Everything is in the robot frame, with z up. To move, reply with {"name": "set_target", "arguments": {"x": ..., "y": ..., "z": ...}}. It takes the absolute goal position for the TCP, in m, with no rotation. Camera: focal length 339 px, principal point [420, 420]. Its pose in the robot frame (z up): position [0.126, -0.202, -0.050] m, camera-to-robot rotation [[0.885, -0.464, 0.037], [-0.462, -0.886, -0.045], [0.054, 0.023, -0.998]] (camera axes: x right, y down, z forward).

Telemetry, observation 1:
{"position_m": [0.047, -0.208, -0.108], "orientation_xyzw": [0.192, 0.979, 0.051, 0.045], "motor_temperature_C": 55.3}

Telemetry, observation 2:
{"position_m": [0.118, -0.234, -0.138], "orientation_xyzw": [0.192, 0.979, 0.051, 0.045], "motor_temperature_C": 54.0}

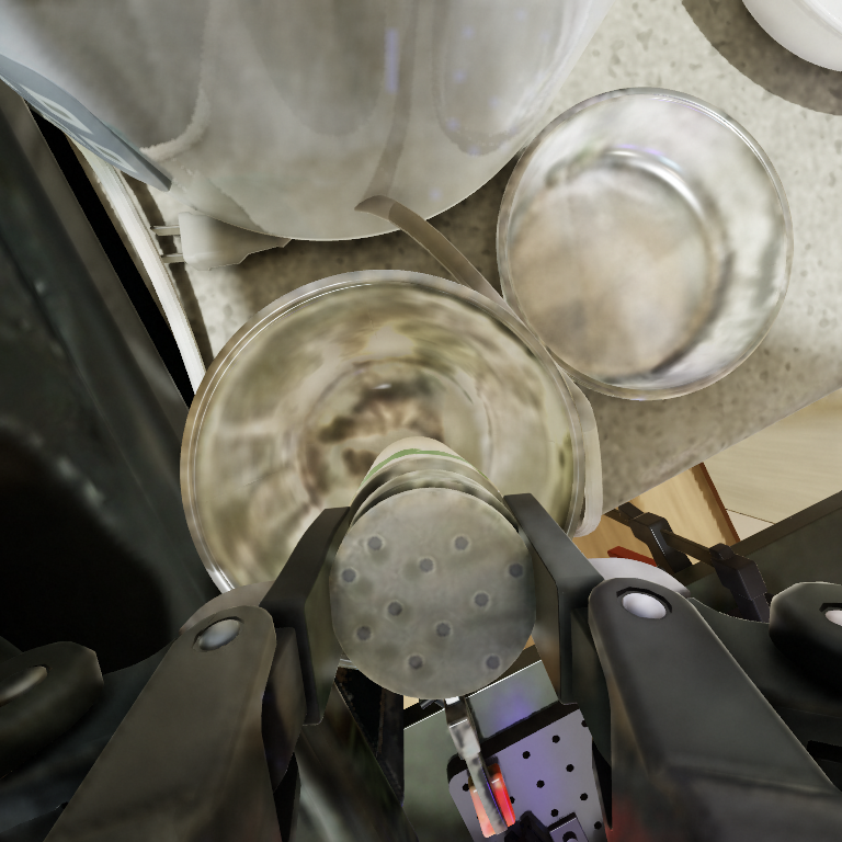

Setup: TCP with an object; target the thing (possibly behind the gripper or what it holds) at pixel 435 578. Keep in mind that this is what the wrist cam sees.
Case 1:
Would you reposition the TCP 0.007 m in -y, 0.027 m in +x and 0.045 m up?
{"name": "set_target", "arguments": {"x": 0.145, "y": -0.241, "z": -0.093}}
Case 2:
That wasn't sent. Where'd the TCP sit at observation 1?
[0.047, -0.208, -0.108]
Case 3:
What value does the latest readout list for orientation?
[0.192, 0.979, 0.051, 0.045]
